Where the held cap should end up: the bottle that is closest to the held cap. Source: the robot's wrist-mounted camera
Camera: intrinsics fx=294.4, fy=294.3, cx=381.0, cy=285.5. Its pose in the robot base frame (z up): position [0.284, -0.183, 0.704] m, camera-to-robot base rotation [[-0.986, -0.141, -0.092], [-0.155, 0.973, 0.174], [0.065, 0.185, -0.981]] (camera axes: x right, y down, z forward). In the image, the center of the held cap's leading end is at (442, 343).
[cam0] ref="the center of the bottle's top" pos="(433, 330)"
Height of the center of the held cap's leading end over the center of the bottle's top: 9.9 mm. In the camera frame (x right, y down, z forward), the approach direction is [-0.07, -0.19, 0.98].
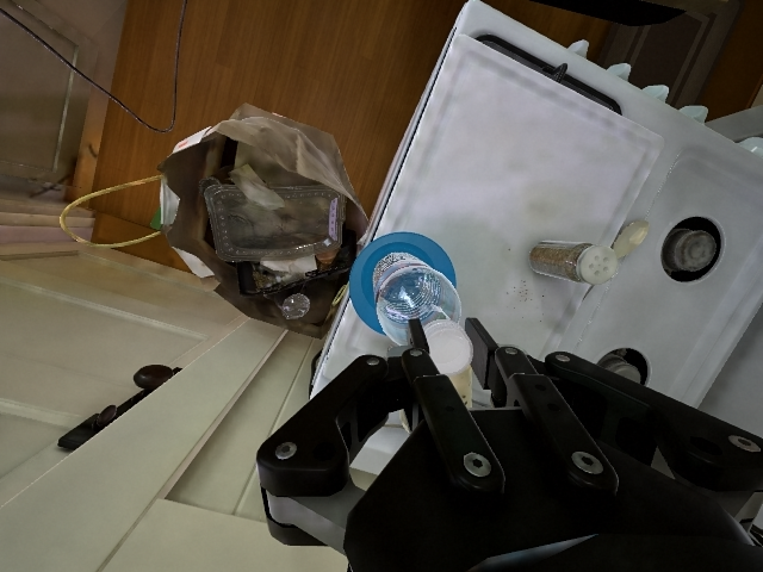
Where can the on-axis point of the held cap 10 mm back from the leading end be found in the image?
(446, 349)
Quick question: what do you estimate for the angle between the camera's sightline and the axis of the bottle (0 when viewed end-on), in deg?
24
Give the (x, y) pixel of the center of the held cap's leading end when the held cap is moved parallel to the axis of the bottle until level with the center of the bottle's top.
(438, 337)
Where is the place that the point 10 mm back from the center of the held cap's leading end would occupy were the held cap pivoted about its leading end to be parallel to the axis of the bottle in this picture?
(447, 350)
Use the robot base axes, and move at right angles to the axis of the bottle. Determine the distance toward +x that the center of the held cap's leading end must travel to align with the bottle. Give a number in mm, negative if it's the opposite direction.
3.5
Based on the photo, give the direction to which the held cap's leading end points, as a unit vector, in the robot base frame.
[-0.08, 0.02, -1.00]
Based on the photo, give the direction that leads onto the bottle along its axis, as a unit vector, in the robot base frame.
[0.00, 0.00, -1.00]
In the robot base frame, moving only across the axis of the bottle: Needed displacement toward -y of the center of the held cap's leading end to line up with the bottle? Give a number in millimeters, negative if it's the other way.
3.7
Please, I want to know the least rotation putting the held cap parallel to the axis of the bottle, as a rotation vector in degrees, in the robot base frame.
[-1, -5, 0]
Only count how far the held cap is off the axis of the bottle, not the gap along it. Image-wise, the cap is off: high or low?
Low
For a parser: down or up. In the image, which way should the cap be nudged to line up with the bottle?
up
